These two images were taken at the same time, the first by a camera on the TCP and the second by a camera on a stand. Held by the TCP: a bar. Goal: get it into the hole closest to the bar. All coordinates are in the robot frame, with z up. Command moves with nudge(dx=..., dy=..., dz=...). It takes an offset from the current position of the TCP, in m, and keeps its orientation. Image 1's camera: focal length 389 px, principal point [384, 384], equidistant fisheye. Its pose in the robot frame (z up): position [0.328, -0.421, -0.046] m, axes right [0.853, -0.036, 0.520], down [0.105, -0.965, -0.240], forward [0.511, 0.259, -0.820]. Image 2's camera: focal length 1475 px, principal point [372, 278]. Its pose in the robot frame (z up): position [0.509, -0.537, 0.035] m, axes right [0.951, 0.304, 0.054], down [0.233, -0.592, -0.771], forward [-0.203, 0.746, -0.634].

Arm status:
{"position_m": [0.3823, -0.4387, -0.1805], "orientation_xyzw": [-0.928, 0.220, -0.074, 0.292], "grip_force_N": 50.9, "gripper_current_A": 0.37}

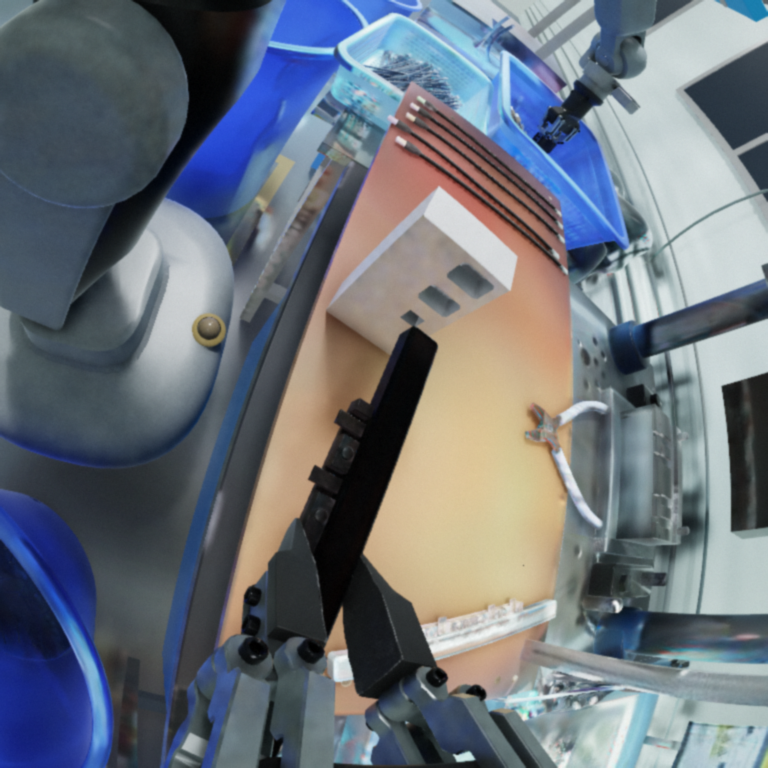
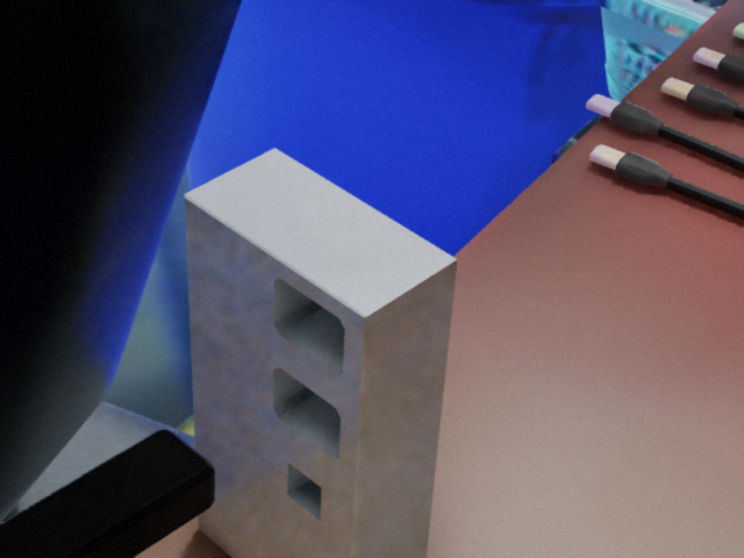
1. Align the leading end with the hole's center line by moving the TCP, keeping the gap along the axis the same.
nudge(dx=0.0030, dy=-0.0015, dz=-0.0023)
